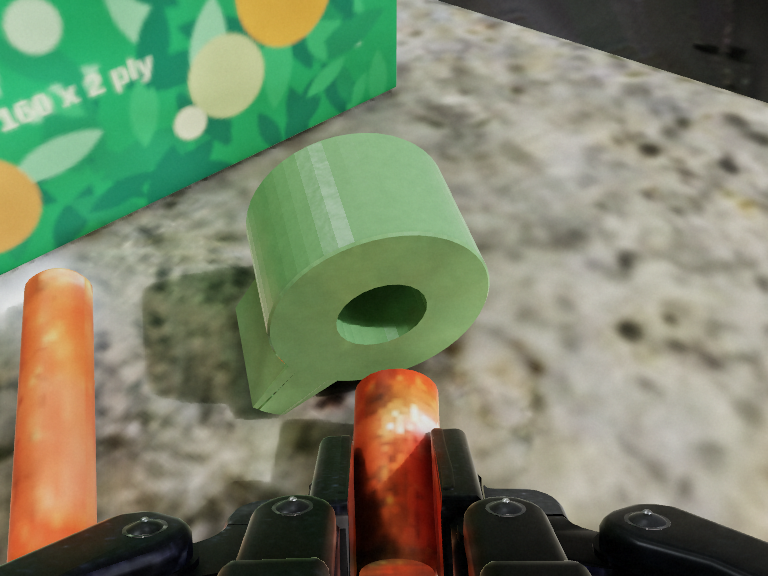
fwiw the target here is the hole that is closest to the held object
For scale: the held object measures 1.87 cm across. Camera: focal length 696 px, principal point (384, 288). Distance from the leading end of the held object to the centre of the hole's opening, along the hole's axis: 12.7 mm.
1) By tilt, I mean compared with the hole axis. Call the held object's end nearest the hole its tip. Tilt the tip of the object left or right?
Left
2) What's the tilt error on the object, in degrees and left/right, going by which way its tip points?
14° right
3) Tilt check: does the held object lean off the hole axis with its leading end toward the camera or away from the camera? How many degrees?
9° away
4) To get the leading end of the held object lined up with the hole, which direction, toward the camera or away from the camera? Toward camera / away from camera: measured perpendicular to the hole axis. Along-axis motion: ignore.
toward
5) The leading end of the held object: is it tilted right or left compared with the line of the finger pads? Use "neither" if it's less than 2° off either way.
neither
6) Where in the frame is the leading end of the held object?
(396, 394)
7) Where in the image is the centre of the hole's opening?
(382, 315)
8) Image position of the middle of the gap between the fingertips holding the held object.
(396, 484)
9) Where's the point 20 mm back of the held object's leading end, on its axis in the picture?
(396, 474)
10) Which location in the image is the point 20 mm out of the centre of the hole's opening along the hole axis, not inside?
(407, 391)
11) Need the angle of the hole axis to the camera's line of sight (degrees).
54
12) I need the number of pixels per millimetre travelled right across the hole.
4.5
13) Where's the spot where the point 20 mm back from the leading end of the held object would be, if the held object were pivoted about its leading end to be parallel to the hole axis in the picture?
(422, 475)
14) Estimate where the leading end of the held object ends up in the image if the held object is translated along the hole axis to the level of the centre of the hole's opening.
(381, 349)
